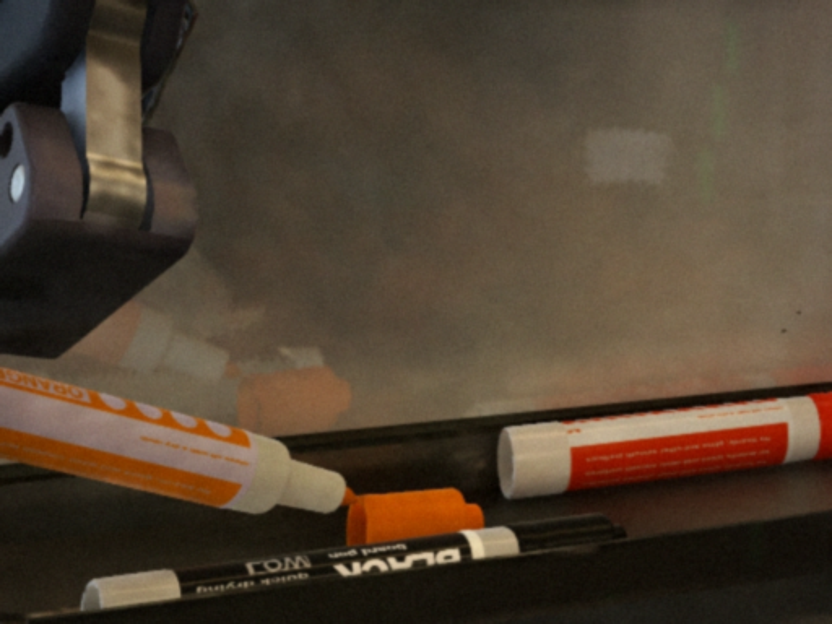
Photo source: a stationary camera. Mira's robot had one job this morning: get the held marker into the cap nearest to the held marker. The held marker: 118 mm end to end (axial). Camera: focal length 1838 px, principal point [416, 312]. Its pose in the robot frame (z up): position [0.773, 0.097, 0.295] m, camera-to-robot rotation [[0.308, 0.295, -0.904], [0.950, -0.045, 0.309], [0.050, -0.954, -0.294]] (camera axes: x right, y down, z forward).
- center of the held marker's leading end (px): [355, 499]
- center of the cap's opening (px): [357, 534]
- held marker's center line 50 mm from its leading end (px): [177, 440]
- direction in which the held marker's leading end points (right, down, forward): [0.74, 0.31, 0.59]
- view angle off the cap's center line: 73°
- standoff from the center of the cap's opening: 1.8 mm
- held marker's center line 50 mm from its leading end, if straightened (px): [139, 503]
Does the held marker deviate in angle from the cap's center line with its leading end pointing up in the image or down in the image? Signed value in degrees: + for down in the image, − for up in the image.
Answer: 15
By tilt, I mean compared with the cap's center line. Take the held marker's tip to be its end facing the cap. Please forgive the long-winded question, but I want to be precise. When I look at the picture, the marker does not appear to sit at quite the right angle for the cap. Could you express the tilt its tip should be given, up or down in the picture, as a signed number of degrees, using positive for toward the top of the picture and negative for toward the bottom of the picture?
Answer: +15°
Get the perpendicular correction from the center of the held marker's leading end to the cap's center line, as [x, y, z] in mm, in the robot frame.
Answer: [-1.0, -0.6, -9.3]
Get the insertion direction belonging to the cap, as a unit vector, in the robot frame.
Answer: [0.00, 1.00, -0.06]
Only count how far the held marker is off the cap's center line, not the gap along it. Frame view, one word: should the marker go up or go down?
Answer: down
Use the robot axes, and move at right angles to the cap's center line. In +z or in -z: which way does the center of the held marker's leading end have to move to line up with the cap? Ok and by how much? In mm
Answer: -z, 9.3 mm
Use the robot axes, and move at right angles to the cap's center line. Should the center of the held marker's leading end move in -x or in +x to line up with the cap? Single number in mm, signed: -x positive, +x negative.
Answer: 1.0
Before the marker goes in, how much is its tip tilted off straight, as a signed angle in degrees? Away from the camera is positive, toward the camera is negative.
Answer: +21°
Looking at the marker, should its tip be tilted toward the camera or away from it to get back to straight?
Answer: toward
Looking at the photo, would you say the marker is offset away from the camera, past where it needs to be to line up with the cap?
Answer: No
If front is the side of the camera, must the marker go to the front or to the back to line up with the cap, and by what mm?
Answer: To the back, 4.7 mm.
